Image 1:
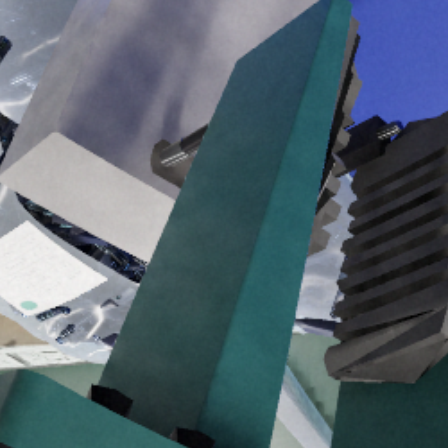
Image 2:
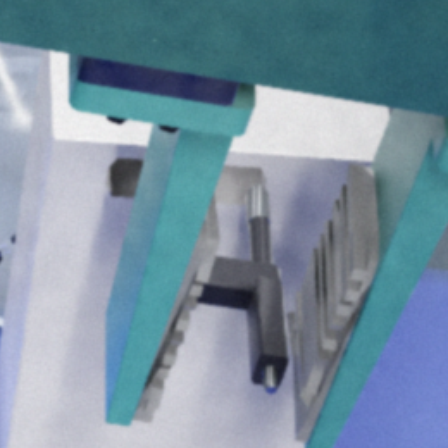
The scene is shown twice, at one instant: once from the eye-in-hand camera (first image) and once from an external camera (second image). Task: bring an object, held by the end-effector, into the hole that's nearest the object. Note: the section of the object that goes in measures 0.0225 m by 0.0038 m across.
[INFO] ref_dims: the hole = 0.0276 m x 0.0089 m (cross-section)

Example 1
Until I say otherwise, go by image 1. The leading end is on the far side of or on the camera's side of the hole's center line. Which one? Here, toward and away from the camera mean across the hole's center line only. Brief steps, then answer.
Image 1: leading end at (198, 184), hole at (203, 181)
Image 2: leading end at (203, 181), hole at (186, 182)
Let g be the gap along the axis, d the offset away from image 1's camera, and s the offset downward in image 1
s ≈ -0.1 mm
In image 1 it looks -1.2 mm out along the axis: 0.64 g + 0.77 d = -1.2
In image 2 it looks 3.1 mm across the axis (right is positive): -0.77 d - 0.64 s = 3.1
Solving: g = 2.9 mm, d = -3.9 mm
Answer: Camera's side
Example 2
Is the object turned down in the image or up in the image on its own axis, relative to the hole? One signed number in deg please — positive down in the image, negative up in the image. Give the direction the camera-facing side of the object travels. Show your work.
Across its leading end, its midline runs from (157, 155) to (238, 211)
Matched to the hole, that would run from (155, 159) to (239, 207)
So it's rolled about 6° up in the image
Answer: -6
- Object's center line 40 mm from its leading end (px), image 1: (326, 116)
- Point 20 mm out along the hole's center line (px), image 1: (259, 152)
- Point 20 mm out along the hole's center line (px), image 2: (191, 260)
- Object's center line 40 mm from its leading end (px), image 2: (213, 342)
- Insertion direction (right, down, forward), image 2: [-0.08, -0.69, 0.72]
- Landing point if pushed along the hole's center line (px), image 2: (203, 170)
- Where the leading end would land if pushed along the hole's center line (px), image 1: (191, 188)
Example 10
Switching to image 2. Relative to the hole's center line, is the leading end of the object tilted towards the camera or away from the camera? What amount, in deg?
0 degrees
